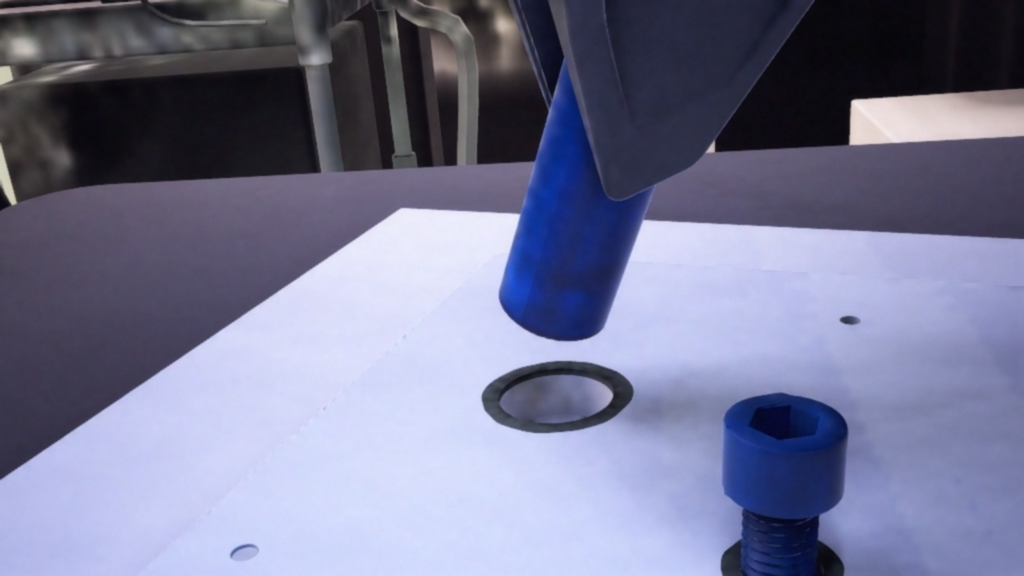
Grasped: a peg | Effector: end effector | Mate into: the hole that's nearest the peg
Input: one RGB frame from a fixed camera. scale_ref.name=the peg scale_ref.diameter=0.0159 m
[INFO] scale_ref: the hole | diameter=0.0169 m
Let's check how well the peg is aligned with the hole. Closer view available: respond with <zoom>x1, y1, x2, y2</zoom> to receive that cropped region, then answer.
<zoom>380, 120, 780, 520</zoom>
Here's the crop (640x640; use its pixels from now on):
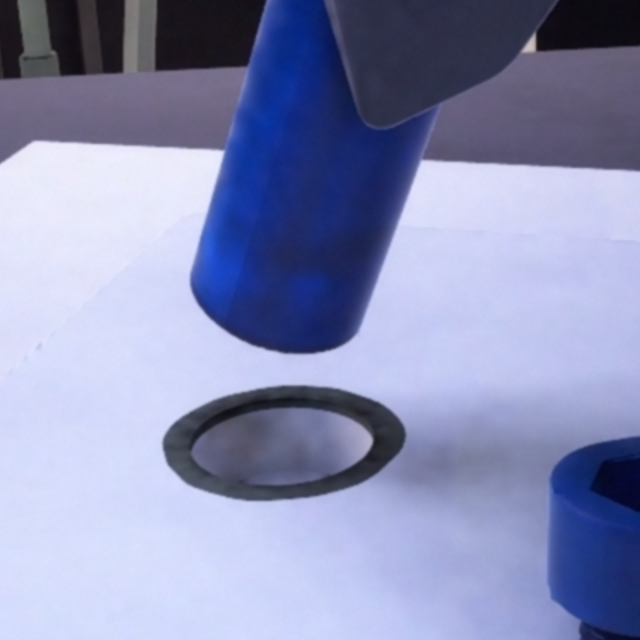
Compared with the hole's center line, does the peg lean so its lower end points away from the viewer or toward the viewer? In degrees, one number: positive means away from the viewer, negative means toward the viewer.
15
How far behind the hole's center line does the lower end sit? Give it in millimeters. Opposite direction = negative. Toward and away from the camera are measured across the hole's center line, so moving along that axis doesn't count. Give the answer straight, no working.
0.0
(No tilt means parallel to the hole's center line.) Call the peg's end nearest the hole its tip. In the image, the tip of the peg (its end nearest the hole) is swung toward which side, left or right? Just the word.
left
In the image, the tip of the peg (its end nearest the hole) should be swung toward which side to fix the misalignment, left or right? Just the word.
right
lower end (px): x=275, y=299
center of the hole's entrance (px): x=281, y=439
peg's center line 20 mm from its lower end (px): x=335, y=112
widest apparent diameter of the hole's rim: 184 px
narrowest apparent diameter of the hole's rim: 86 px
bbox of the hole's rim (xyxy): [190, 397, 374, 484]
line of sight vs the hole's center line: 62°
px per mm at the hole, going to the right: 10.8
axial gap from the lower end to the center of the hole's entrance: 14.1 mm
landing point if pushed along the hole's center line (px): x=285, y=439
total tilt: 23°
